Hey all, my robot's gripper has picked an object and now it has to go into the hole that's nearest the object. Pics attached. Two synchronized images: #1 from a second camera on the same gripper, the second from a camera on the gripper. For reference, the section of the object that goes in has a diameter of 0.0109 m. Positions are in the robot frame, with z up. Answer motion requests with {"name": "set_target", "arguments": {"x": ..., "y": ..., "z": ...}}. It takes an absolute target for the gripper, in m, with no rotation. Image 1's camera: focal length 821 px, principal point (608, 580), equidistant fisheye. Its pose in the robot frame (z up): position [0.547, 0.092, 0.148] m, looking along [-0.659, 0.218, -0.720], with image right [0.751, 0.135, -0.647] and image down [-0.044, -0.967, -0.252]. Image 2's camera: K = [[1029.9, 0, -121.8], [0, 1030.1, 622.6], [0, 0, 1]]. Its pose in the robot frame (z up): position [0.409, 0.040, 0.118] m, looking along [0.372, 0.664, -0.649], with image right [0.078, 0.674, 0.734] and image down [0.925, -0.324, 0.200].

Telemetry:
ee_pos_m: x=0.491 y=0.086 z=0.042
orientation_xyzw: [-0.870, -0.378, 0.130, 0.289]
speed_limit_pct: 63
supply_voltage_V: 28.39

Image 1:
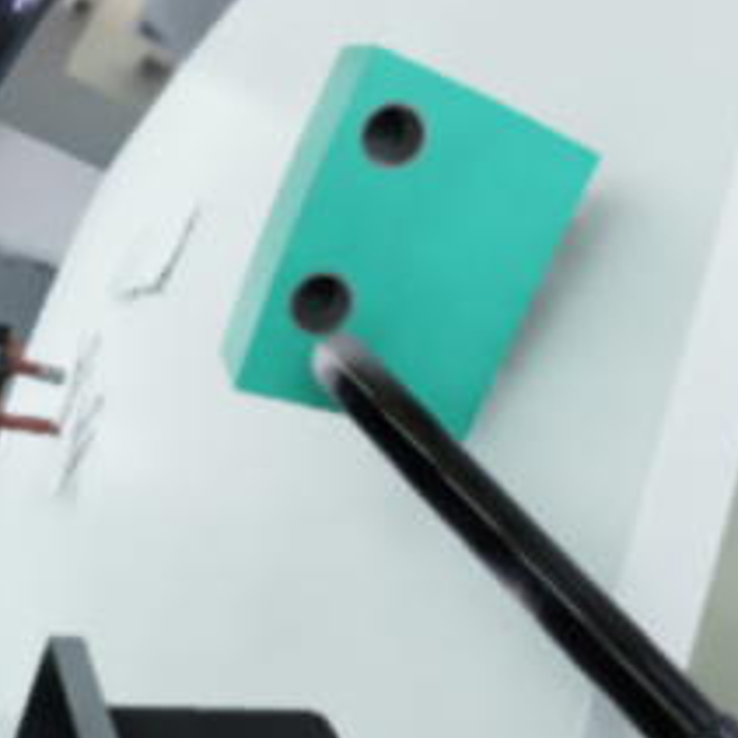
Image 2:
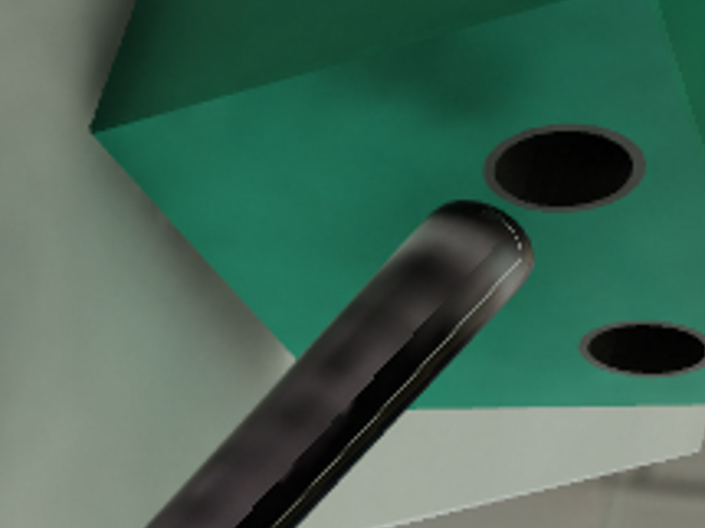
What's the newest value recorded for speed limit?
63%
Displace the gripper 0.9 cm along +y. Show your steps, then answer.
Now at x=0.491 y=0.086 z=0.042
Move by x=0.000 y=0.009 z=0.000
x: 0.491 + 0.000 = 0.491
y: 0.086 + 0.009 = 0.095
z: 0.042 + 0.000 = 0.042
Final answer: {"name": "set_target", "arguments": {"x": 0.491, "y": 0.095, "z": 0.042}}
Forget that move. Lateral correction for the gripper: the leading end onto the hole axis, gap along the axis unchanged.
{"name": "set_target", "arguments": {"x": 0.495, "y": 0.091, "z": 0.045}}
